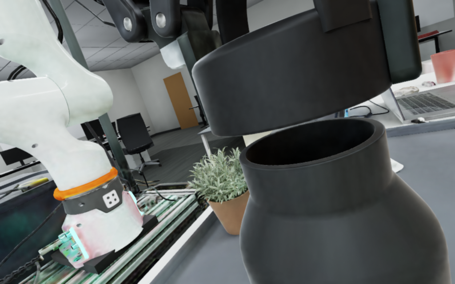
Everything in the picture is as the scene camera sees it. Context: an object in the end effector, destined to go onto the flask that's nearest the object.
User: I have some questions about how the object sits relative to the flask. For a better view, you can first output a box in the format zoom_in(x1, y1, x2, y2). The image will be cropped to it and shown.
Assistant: zoom_in(150, 0, 410, 260)
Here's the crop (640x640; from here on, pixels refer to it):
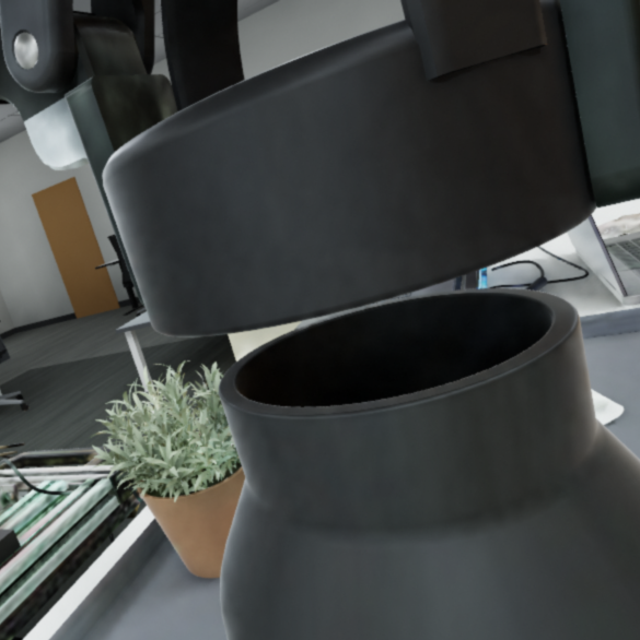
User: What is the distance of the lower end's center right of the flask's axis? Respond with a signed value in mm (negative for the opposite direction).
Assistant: -1.4
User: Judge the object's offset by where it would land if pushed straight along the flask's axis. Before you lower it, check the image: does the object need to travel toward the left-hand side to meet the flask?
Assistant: No
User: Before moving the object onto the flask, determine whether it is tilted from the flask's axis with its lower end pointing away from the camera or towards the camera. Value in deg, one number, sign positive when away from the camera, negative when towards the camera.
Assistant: 0
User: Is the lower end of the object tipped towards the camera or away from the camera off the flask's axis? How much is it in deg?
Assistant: 0°
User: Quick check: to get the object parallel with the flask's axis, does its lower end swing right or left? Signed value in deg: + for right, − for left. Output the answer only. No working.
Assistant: -1
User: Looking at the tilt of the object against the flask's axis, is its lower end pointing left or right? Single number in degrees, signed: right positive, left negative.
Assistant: +1
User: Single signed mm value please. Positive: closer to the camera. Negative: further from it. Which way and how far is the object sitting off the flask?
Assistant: 3.2
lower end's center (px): (349, 264)
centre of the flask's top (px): (378, 341)
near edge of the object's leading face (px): (357, 309)
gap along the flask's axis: 13.3 mm
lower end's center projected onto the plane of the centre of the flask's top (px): (370, 349)
